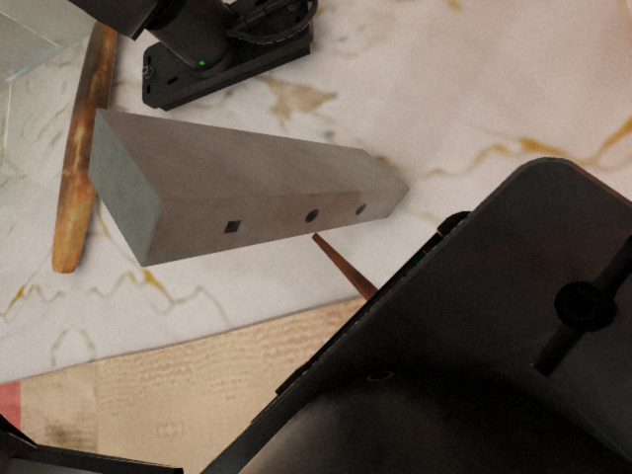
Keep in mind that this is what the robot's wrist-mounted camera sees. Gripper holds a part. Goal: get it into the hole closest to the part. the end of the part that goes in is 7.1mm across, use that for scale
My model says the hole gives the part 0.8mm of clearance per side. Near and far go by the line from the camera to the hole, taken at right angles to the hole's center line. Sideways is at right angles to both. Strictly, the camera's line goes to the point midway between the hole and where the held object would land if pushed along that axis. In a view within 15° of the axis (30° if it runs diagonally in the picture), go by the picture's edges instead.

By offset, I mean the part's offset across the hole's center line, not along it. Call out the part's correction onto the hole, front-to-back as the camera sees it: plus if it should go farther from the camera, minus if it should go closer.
+4 mm

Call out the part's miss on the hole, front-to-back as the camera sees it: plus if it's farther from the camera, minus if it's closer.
-4 mm

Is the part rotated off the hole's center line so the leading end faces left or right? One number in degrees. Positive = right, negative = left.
-1

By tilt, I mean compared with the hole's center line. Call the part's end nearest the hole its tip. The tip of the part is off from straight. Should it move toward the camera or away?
away

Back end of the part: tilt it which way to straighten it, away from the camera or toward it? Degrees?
Toward the camera, 10°
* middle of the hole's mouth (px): (312, 216)
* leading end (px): (313, 234)
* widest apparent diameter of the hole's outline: 18 px
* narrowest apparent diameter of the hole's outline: 8 px
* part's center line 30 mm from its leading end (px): (359, 282)
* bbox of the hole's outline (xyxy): [305, 209, 318, 222]
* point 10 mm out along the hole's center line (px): (325, 229)
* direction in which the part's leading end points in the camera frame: [-0.68, -0.70, 0.22]
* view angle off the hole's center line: 64 deg
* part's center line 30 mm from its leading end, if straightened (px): (357, 282)
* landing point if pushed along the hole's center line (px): (300, 221)
